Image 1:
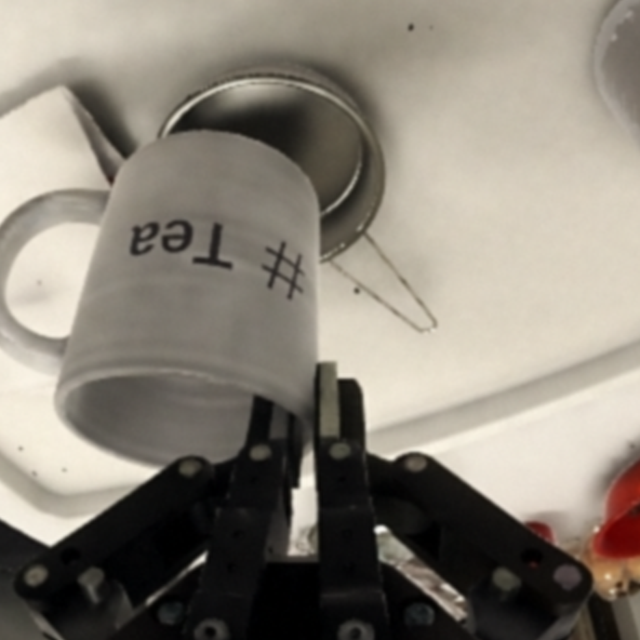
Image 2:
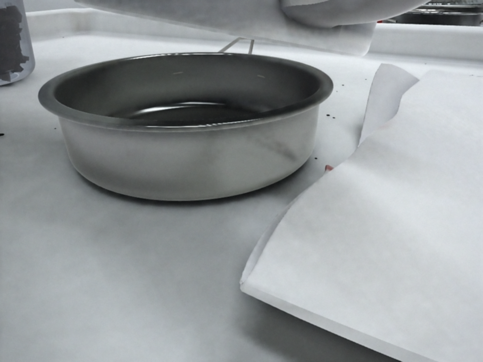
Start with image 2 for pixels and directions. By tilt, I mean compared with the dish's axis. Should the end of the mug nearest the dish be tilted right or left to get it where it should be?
right

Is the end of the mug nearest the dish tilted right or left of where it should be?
left

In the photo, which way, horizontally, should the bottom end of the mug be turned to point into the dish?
Right

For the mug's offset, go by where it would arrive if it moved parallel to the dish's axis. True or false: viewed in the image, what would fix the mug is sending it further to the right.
False

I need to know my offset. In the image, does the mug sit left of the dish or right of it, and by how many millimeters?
Right of it, 11.3 mm

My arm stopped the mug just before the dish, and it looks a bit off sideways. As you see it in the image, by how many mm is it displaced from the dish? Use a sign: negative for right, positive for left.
-11.3 mm

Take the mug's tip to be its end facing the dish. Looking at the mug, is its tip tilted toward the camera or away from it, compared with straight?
toward

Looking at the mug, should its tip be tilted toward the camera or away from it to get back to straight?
away

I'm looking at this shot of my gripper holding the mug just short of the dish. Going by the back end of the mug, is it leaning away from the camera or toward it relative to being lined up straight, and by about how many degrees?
Away from the camera, 6°

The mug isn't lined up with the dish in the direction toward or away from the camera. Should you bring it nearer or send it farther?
Farther

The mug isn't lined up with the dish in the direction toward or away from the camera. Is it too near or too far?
Too near
